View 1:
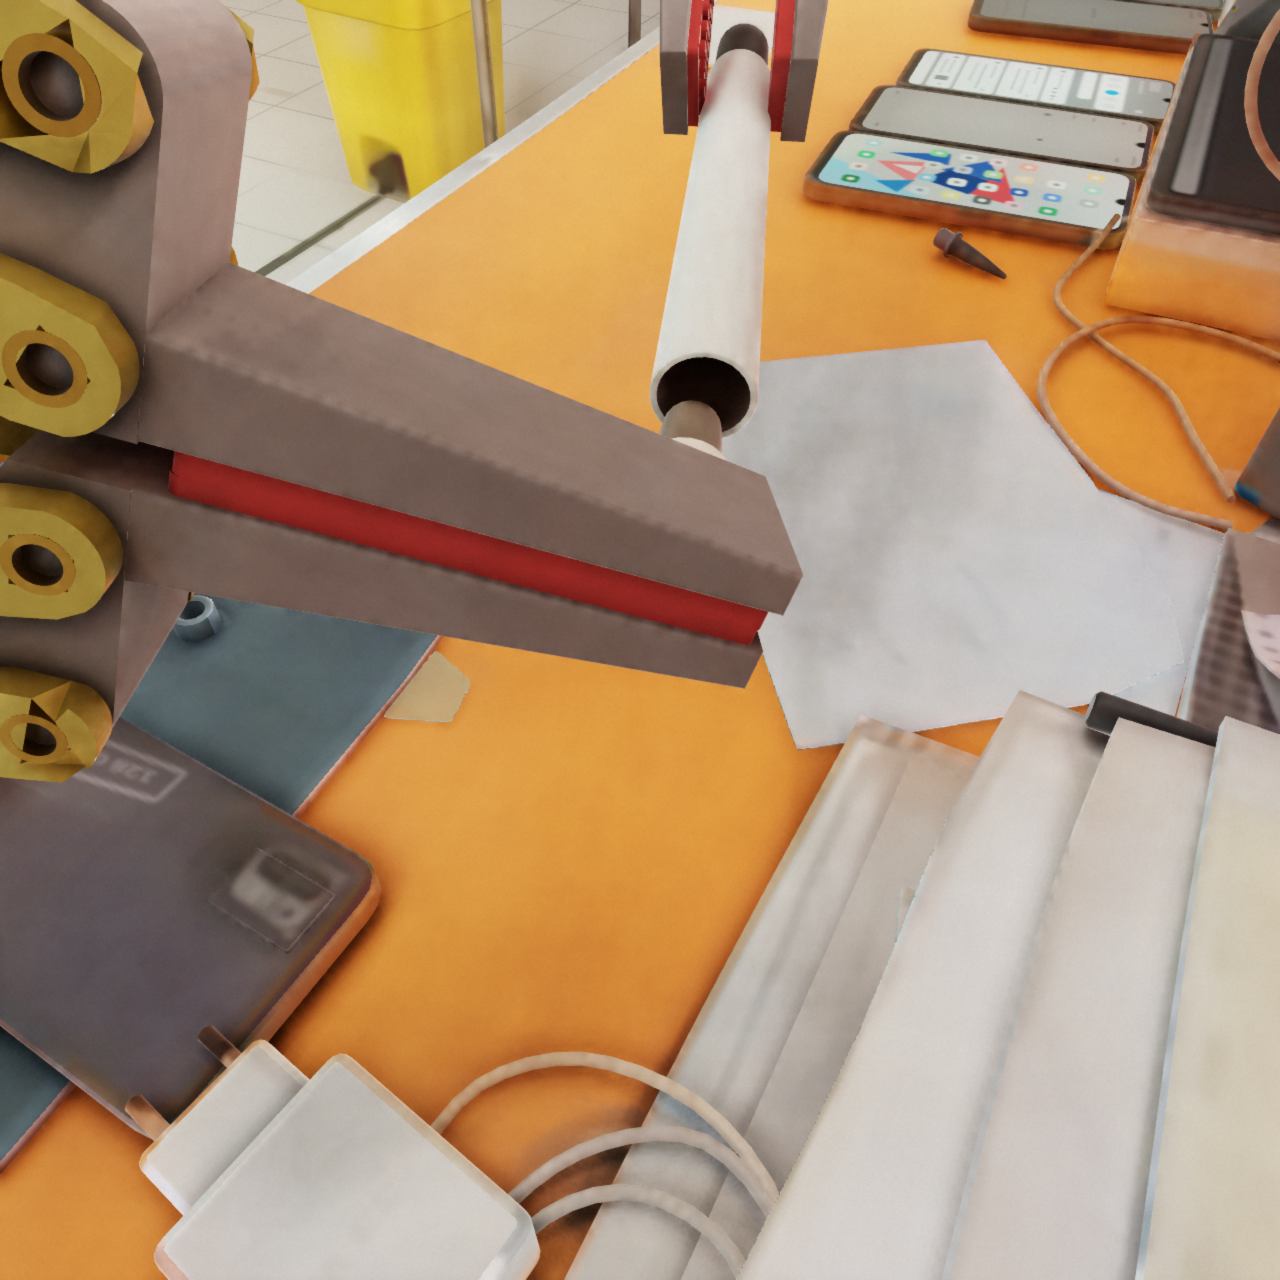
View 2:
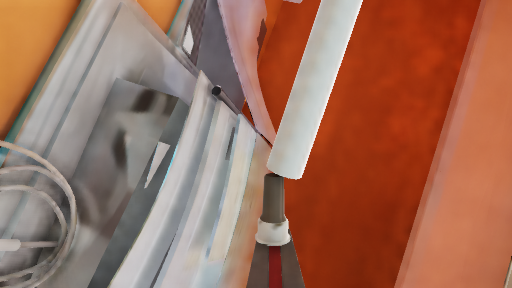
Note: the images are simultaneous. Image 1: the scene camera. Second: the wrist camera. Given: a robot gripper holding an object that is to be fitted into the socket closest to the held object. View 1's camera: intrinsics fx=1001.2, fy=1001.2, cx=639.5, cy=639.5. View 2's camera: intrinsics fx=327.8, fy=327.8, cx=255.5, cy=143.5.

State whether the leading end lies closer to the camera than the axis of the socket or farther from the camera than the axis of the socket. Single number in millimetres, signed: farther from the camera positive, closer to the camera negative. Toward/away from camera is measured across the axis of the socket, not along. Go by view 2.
-0.6
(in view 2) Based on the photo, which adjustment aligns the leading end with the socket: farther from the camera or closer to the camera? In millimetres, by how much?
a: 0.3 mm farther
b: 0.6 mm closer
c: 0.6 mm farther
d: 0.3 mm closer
c
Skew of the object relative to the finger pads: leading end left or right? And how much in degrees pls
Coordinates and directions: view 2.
2° right
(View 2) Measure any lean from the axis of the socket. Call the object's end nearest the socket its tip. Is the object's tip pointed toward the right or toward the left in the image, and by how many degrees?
Toward the left, 16°
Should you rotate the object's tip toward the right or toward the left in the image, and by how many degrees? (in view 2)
Toward the right, 16°
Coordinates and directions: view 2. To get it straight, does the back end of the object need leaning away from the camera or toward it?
Away from the camera
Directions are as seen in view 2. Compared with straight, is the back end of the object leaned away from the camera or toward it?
Toward the camera
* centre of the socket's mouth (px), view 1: (703, 398)
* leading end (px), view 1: (691, 427)
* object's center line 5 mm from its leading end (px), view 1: (689, 441)
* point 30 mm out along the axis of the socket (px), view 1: (685, 550)
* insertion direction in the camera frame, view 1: [0.11, -0.76, 0.64]
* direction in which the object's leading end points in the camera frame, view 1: [0.10, -0.55, 0.83]
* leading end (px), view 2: (274, 174)
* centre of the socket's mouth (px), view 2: (283, 171)
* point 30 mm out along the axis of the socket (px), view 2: (262, 235)
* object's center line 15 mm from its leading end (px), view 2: (273, 210)
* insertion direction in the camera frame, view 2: [0.28, -0.93, -0.22]
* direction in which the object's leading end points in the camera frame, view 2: [0.02, -0.99, -0.14]
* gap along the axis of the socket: 2.6 mm
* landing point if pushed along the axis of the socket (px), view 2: (276, 169)
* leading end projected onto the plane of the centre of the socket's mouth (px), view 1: (693, 416)
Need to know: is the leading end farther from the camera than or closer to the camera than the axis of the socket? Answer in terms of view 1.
farther
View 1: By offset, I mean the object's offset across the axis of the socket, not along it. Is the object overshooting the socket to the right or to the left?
left
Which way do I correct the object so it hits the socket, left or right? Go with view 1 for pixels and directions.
right
